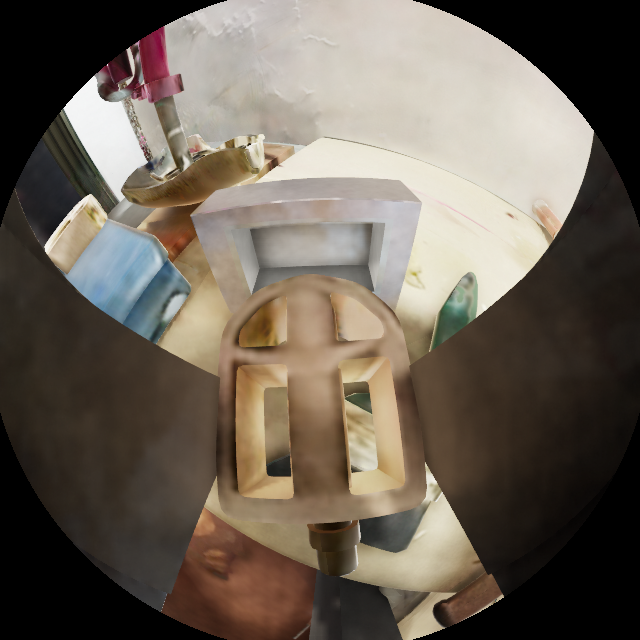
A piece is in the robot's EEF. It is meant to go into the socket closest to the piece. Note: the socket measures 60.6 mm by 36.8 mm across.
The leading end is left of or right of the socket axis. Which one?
right
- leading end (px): (309, 299)
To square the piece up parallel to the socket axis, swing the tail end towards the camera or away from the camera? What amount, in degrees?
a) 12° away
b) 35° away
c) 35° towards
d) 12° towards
d
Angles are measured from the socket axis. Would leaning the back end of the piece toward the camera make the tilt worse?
No
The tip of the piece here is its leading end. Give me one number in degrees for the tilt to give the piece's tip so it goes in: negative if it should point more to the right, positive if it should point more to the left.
-5°
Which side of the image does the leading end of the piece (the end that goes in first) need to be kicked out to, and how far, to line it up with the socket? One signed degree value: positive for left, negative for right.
-5°
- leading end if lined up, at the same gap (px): (308, 280)
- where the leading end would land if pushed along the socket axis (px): (310, 280)
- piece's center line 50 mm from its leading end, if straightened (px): (304, 421)
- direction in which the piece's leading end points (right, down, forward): [-0.07, -0.88, 0.46]
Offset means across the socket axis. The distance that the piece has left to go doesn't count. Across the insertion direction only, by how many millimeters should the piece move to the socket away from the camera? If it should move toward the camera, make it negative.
-10 mm
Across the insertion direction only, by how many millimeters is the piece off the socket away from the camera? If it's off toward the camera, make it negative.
+10 mm
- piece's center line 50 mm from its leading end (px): (317, 425)
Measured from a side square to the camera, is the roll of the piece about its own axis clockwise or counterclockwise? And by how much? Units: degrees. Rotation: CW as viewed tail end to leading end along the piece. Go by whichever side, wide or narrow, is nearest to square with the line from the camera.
counterclockwise, 1°
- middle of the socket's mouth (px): (309, 261)
